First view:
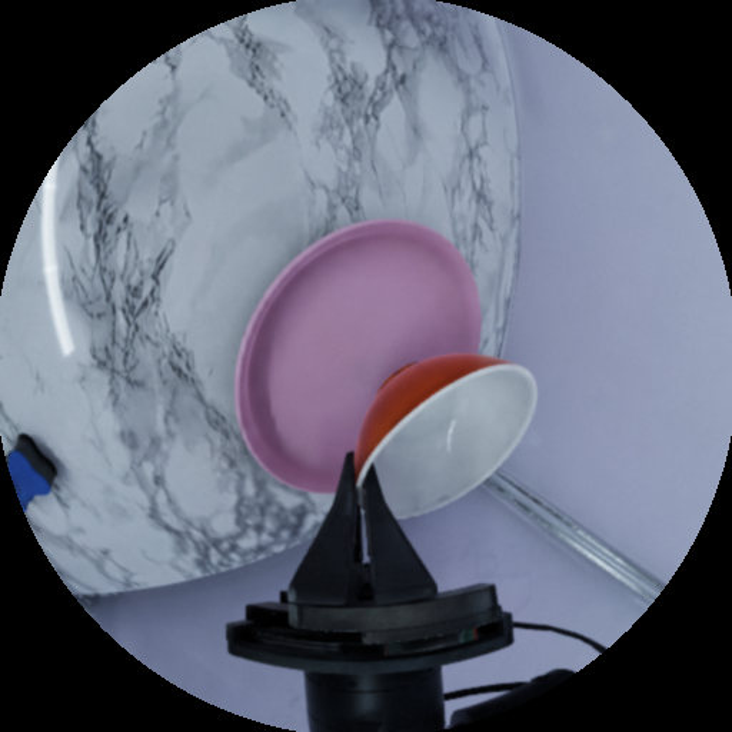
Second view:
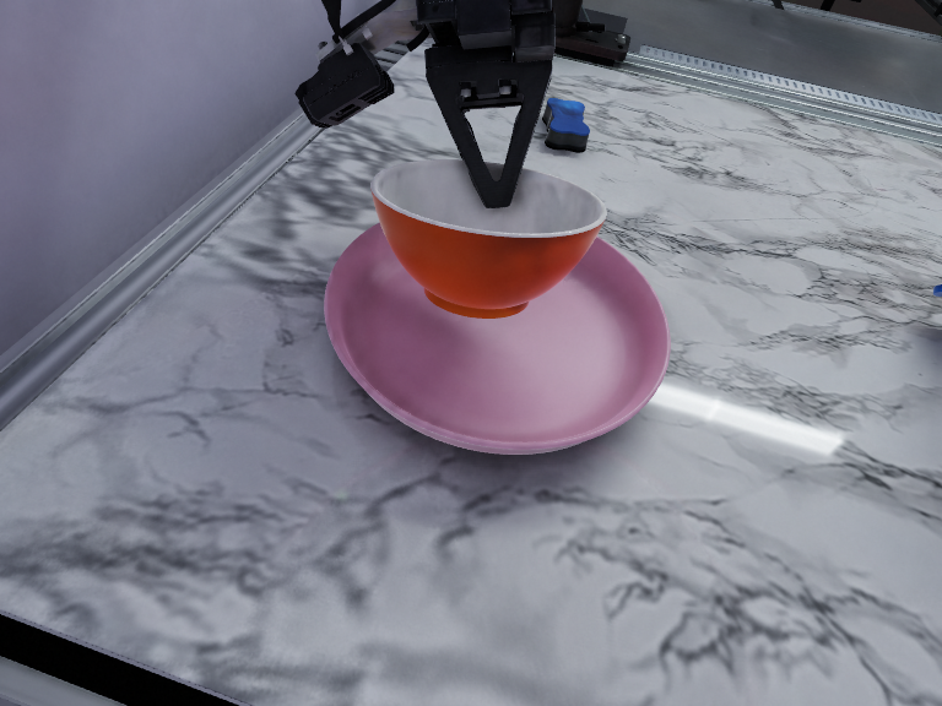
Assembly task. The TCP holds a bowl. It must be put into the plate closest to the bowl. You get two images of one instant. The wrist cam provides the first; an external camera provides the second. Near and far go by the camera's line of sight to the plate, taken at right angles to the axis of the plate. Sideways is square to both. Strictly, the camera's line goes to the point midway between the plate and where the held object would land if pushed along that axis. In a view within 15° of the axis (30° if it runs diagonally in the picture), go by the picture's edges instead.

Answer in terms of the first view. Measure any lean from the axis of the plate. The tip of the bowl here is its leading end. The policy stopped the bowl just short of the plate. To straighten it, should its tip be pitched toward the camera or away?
Its tip should be pitched toward the camera.
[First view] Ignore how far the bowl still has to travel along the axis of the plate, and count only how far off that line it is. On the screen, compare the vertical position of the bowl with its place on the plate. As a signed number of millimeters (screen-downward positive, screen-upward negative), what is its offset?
+3 mm
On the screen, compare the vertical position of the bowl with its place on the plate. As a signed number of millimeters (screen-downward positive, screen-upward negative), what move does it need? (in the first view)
-3 mm
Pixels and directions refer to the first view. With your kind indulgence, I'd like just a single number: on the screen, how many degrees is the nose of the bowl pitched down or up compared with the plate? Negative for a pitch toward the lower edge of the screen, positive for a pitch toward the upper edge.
+13°
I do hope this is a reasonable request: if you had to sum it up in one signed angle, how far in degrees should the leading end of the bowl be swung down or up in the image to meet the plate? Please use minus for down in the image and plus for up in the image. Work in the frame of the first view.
-13°
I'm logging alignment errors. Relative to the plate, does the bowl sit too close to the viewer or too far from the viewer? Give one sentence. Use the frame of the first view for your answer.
It sits too far from the viewer.
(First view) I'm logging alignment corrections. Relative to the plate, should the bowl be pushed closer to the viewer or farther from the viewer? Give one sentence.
It should be pushed closer to the viewer.
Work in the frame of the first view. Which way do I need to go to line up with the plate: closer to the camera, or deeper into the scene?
Closer to the camera.
